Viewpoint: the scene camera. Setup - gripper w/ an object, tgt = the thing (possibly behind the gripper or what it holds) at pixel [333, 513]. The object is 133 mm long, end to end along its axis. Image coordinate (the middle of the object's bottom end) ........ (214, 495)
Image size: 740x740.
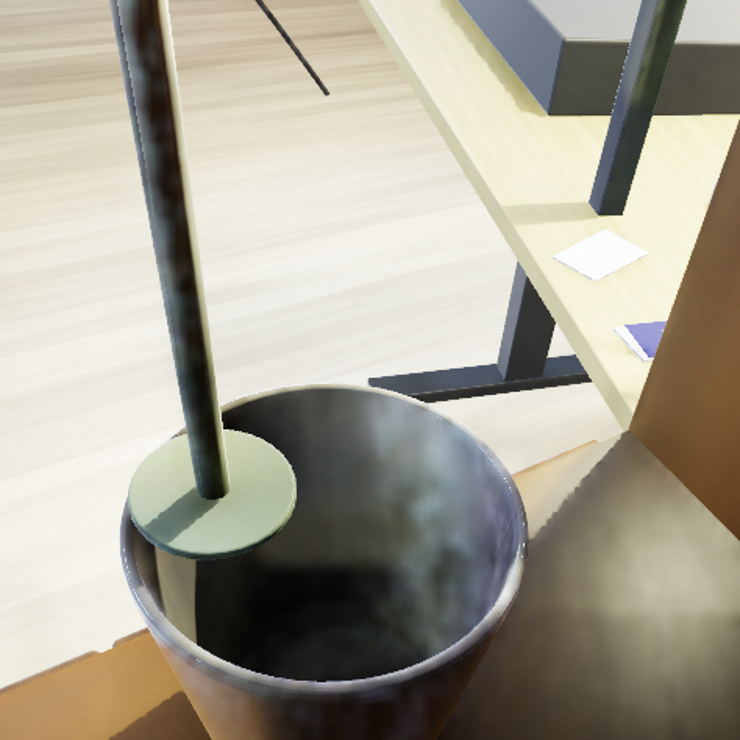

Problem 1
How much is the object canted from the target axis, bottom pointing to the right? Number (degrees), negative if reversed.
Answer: 0.5
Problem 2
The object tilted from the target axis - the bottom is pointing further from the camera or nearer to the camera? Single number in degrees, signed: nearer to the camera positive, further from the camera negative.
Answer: -3.2
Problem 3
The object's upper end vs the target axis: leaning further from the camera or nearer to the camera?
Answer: Nearer
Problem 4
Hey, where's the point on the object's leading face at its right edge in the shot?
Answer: (296, 490)
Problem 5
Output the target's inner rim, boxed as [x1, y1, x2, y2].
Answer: [133, 388, 518, 680]
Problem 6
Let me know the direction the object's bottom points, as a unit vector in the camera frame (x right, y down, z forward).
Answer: [-0.16, 0.61, 0.77]
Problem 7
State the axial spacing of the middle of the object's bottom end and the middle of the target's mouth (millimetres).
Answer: 3
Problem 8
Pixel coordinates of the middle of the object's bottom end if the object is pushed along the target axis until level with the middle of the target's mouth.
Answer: (216, 508)
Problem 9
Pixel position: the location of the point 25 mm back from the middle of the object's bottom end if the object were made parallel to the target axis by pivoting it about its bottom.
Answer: (199, 378)
